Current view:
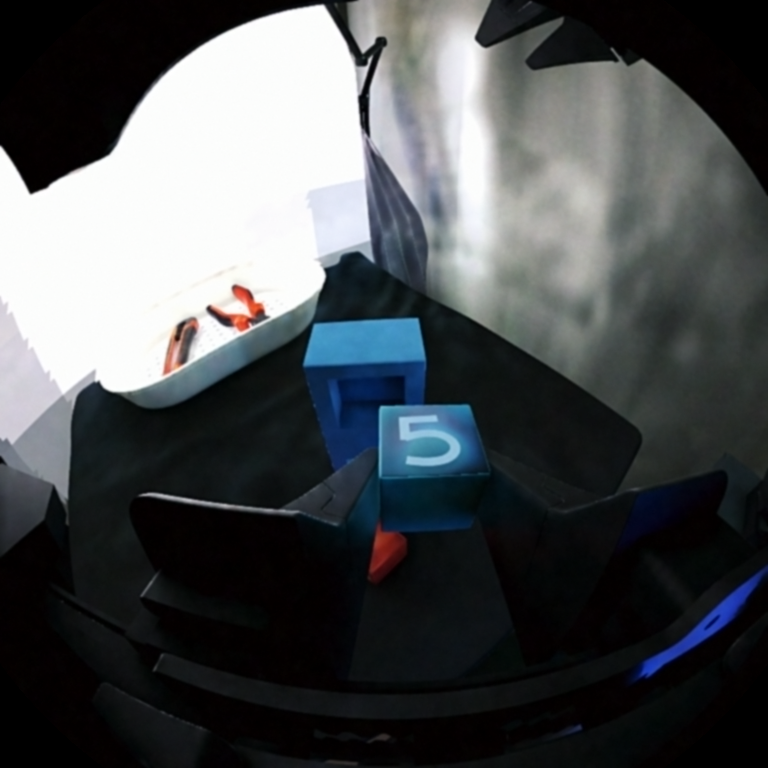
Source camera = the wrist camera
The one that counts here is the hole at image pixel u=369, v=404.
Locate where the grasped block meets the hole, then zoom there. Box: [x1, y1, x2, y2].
[230, 290, 570, 630]
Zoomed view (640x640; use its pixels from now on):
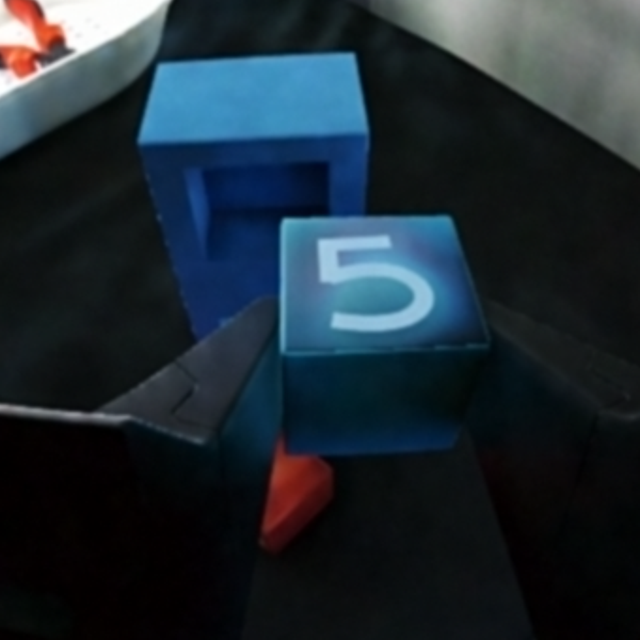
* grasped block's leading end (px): (361, 276)
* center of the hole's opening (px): (263, 215)
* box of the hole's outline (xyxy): [182, 160, 333, 261]
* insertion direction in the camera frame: [-0.02, -0.69, 0.72]
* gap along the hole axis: 26.7 mm
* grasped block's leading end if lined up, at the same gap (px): (261, 312)
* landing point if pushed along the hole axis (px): (350, 178)
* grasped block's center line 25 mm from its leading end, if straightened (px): (375, 396)

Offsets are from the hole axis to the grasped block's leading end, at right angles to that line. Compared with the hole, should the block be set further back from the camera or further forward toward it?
Further back

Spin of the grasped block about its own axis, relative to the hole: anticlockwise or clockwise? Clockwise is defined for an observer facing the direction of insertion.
clockwise

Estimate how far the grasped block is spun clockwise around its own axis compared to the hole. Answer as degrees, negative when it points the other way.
2

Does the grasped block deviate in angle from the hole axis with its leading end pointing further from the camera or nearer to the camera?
further

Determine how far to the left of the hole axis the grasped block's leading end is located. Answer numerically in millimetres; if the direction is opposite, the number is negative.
-19.8

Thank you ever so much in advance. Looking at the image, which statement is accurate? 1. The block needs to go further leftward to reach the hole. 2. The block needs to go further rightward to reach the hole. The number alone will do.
1

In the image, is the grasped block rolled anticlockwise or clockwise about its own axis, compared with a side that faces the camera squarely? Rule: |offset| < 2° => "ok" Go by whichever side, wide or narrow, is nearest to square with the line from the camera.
clockwise
